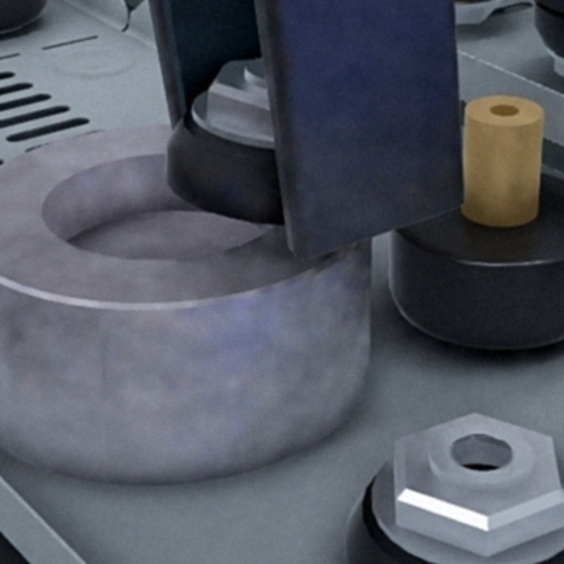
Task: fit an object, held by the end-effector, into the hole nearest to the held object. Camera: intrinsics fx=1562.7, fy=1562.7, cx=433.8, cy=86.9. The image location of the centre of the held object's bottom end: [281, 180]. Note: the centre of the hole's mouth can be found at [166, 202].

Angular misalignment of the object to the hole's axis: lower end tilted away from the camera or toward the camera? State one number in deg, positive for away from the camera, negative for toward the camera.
-3
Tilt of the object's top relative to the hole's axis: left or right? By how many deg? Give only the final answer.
Right, 5°
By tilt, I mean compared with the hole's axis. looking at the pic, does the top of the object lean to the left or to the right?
right
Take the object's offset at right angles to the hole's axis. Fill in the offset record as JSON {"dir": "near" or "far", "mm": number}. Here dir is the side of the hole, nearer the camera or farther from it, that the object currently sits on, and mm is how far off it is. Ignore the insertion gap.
{"dir": "near", "mm": 4.6}
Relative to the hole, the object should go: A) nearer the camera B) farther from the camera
B
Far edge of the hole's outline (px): [168, 153]
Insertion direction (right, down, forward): [-0.03, 0.93, 0.37]
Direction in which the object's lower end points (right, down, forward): [-0.11, 0.95, 0.30]
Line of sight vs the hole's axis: 64°
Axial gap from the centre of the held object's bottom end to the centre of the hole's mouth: 4.9 mm
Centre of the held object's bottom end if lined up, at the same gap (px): [164, 168]
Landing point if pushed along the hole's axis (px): [281, 214]
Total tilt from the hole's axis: 6°
